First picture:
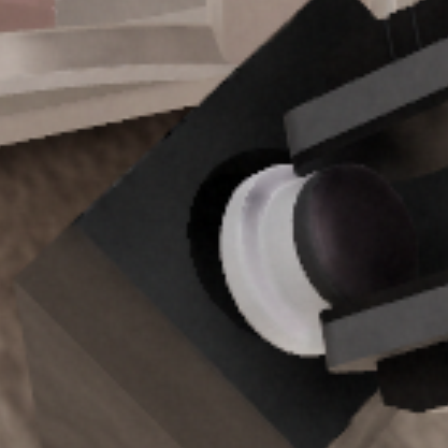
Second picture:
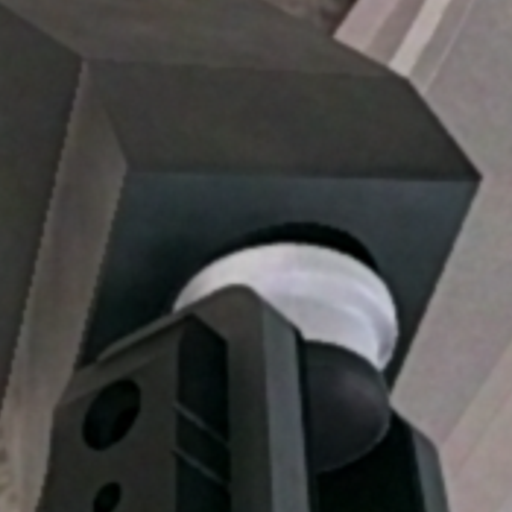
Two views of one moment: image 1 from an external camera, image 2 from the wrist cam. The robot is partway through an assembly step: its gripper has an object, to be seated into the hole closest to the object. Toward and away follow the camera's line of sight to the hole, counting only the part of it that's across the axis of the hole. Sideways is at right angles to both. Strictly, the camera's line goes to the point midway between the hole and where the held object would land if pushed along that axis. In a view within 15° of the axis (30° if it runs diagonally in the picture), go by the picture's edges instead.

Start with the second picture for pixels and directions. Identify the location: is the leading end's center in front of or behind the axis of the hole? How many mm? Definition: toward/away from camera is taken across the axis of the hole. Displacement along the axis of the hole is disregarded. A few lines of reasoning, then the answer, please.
The second picture: leading end at [282, 314], hole at [270, 315]
The first picture: leading end at [289, 264], hole at [285, 245]
Let g be the gap along the axis, d the offset away from the second picture's camera, and s the offset to the right in the second picture
s ≈ 1.2 mm
In the second picture it looks 0.4 mm out along the axis: 0.74 g + 0.67 d = 0.4
In the first picture it looks 2.0 mm across the axis (down is positive): -0.68 d - 0.73 s = 2.0
Solving: g = 4.4 mm, d = -4.2 mm
So: 4.2 mm in front
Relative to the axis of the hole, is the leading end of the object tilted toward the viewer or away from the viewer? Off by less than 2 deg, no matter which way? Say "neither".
neither
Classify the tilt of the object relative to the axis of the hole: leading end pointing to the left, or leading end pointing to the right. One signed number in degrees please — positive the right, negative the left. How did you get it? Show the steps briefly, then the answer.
Leading end at [282, 314]
10 mm back along its center line: [288, 394]
If it were straight, that would be at [315, 383]
The difference has a component of 29.1 px to the left
At about 10.17 px/mm, that's 29.1 / 10.17 = 2.9 mm
Its rear end leans asin(2.9 / 10) = 17° that way, so its leading end points to the right
So: 17
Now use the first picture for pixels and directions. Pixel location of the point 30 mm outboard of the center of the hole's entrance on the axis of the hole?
[404, 156]
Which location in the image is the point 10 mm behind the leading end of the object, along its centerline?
[347, 242]
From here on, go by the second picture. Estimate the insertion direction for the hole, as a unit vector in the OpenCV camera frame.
[-0.28, -0.52, 0.80]
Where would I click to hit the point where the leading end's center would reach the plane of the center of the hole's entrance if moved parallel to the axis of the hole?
[268, 286]
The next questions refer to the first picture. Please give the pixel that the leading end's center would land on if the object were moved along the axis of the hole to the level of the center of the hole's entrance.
[273, 275]
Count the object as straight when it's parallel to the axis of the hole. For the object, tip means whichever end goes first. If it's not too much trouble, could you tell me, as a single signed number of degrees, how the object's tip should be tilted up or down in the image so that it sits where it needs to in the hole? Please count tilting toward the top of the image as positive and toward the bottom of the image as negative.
-11°
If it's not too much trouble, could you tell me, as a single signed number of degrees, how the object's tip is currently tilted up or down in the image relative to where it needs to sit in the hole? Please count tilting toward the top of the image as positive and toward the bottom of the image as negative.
+11°
